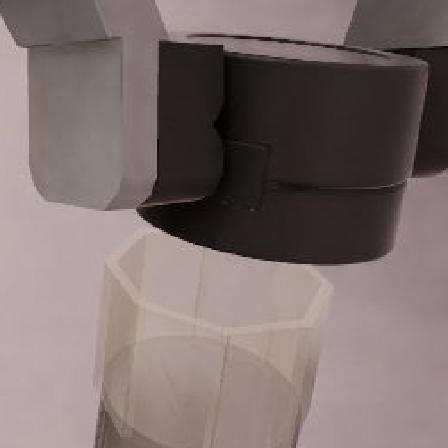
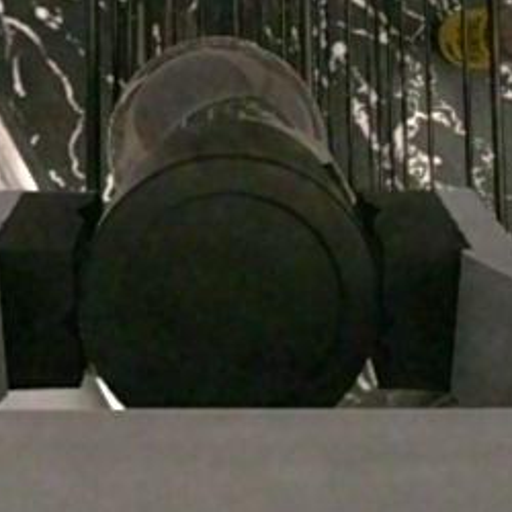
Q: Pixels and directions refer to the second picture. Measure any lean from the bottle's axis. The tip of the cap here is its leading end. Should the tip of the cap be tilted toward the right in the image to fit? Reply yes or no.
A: no
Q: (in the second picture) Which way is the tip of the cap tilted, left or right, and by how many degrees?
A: Right, 5.8 degrees
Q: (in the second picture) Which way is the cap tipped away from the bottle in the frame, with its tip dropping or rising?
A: rising
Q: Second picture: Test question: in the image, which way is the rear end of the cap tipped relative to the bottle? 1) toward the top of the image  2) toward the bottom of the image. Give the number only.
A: 2
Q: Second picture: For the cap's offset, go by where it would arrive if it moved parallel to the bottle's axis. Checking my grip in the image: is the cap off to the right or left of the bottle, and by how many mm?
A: Left, 6.2 mm
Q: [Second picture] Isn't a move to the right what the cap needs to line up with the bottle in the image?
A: Yes
